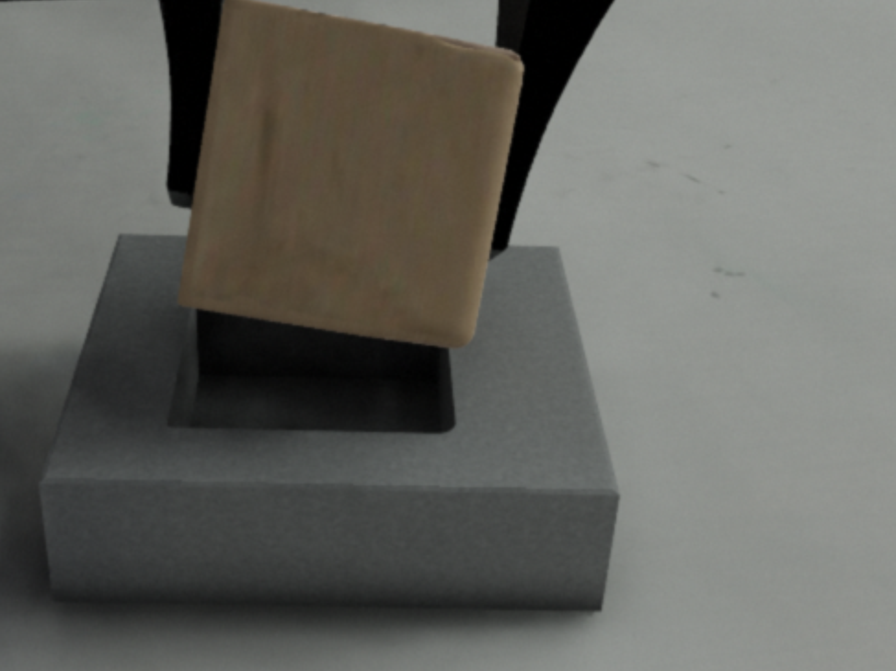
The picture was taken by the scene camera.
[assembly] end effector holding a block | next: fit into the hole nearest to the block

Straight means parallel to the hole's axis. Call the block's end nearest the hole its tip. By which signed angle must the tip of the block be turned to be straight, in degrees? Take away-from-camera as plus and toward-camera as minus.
+22°
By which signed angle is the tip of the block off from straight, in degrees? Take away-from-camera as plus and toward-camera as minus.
-22°
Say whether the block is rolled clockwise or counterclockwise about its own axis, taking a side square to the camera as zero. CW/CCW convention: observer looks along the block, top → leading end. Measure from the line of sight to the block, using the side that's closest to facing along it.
Counterclockwise
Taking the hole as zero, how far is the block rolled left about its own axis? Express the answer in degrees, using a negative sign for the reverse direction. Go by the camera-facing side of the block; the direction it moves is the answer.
-1
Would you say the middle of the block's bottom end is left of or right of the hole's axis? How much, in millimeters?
1 mm right
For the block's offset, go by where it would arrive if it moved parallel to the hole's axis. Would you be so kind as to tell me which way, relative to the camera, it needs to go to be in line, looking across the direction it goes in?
Away from the camera
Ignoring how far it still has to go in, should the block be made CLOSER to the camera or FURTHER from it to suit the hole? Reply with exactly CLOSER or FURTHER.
FURTHER
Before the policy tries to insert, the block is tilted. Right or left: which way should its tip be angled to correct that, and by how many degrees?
Right, 9 degrees
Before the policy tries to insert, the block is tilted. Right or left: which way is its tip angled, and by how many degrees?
Left, 9 degrees
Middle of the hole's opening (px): (316, 354)
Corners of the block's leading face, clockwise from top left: (194, 272), (440, 313), (473, 355), (176, 306)
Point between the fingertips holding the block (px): (337, 219)
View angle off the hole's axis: 58°
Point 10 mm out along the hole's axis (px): (316, 316)
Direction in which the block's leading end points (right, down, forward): [-0.18, 0.97, 0.16]
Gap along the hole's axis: 14 mm
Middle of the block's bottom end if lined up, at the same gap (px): (317, 301)
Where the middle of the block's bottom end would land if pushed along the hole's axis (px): (321, 363)
